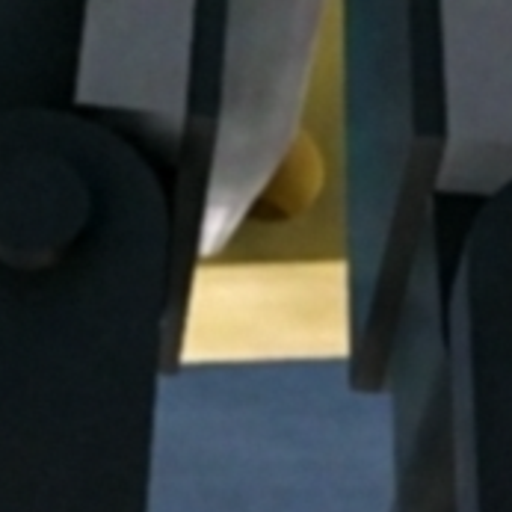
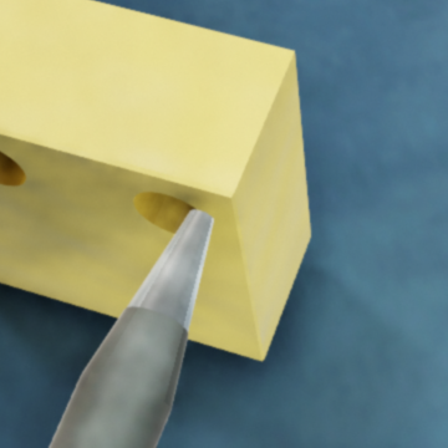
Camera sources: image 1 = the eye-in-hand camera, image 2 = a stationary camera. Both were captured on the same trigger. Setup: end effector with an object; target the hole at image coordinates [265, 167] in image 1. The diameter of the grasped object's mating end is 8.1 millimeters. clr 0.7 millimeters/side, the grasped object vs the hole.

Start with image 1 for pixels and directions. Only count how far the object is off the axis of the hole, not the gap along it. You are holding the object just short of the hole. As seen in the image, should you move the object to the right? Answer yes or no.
Yes

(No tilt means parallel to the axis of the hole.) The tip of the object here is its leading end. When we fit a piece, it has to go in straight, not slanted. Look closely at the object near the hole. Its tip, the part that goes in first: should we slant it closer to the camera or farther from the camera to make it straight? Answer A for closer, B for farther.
B

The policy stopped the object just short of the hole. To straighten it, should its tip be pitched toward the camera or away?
Its tip should be pitched away from the camera.

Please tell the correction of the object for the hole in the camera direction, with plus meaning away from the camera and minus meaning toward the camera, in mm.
+8 mm

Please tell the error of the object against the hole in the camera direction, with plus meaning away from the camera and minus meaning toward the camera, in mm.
-8 mm

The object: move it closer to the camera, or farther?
Farther
